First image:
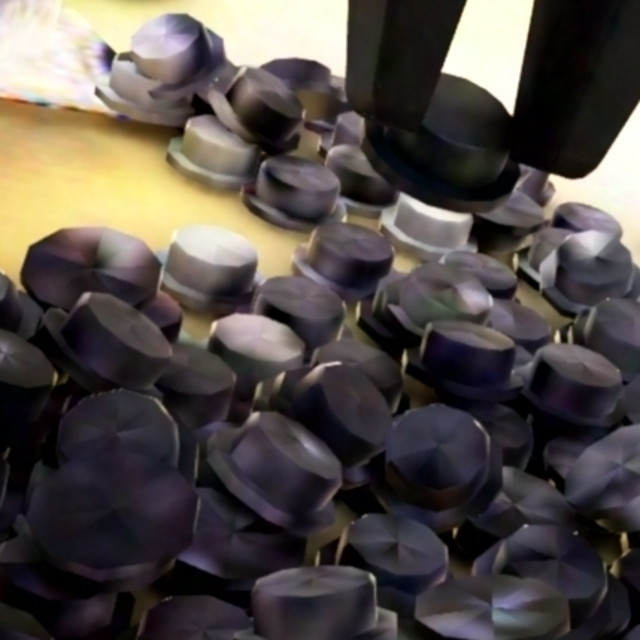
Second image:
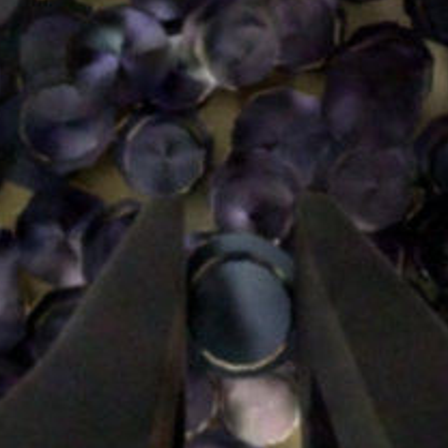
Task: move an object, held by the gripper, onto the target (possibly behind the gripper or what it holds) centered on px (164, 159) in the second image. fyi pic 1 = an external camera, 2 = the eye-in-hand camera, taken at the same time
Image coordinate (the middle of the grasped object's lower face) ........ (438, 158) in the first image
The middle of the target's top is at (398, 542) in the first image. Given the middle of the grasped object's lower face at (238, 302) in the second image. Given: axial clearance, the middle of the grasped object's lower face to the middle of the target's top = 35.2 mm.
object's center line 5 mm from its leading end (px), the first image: (459, 108)
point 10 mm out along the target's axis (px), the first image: (428, 451)
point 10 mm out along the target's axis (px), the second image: (167, 185)
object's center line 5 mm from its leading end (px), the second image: (240, 313)
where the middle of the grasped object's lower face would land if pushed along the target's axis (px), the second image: (213, 184)
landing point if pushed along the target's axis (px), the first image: (330, 510)
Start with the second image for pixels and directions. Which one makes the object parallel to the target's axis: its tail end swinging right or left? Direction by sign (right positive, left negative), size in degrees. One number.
1
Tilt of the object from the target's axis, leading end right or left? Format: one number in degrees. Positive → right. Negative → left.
1
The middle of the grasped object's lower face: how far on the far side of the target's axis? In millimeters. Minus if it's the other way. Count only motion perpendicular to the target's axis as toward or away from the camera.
4.1
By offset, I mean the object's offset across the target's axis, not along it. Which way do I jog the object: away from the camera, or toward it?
toward
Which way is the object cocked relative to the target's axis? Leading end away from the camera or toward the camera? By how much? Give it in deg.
away, 13°
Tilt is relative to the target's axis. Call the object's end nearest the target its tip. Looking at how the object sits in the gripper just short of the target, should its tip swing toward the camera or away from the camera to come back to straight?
Its tip should swing 13° toward the camera.
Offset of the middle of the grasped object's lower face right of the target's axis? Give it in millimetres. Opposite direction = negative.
5.4
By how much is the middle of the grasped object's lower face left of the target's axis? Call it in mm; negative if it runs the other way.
-5.4
